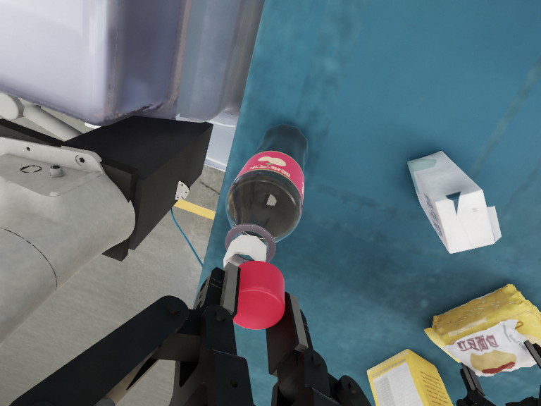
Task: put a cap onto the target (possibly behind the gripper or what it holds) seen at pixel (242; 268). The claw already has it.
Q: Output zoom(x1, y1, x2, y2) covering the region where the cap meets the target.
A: zoom(170, 200, 310, 340)
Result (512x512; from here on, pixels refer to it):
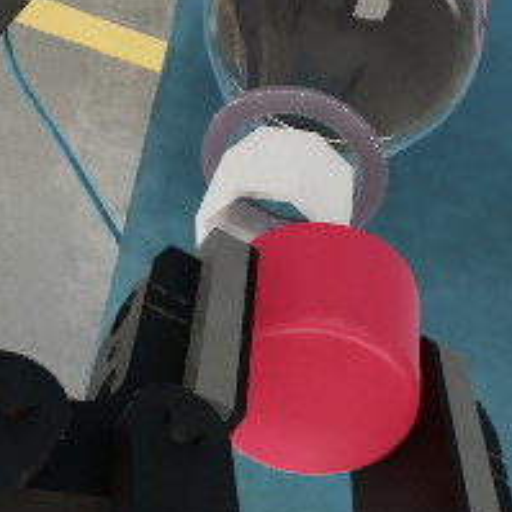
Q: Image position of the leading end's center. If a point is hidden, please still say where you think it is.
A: [319, 300]
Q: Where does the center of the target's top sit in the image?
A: [265, 248]
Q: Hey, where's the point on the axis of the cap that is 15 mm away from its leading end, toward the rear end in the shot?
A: [312, 375]
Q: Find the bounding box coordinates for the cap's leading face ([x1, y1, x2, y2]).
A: [221, 221, 418, 373]
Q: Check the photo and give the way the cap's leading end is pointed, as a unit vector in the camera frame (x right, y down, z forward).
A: [0.03, -0.47, 0.88]
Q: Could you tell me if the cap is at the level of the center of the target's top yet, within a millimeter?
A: no
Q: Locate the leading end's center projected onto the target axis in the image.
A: [249, 297]
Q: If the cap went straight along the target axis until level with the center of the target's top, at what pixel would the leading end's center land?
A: [332, 251]
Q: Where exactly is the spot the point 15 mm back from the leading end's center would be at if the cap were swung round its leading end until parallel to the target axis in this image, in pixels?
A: [299, 375]
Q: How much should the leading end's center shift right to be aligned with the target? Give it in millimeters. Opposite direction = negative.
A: -10.5
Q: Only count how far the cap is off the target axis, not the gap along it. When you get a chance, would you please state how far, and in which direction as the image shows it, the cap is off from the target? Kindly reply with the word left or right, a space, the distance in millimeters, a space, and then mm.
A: right 10.5 mm
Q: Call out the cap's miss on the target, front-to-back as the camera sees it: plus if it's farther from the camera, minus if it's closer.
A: -3.6 mm
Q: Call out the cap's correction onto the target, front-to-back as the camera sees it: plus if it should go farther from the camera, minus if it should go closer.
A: +3.6 mm
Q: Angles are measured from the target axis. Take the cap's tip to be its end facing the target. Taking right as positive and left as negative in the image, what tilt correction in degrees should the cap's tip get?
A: 6.6°
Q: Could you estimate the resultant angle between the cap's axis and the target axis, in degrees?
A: 7.0°
